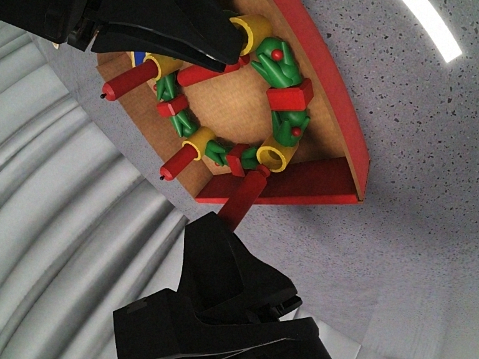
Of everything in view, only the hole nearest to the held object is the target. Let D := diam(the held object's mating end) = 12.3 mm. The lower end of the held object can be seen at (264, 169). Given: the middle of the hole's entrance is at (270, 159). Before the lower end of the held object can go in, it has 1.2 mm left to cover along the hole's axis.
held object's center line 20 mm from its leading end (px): (250, 188)
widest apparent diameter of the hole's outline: 25 px
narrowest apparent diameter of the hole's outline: 17 px
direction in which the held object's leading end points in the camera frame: [0.55, -0.71, 0.43]
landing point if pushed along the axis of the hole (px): (264, 168)

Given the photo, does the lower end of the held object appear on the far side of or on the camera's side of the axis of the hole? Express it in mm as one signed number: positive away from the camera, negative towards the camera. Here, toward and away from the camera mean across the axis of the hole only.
11.7

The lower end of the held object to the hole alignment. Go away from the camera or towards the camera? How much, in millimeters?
11.7 mm towards

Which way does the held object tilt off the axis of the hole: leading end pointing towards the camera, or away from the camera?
towards

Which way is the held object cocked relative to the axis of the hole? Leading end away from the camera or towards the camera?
towards
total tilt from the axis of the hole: 7.5°
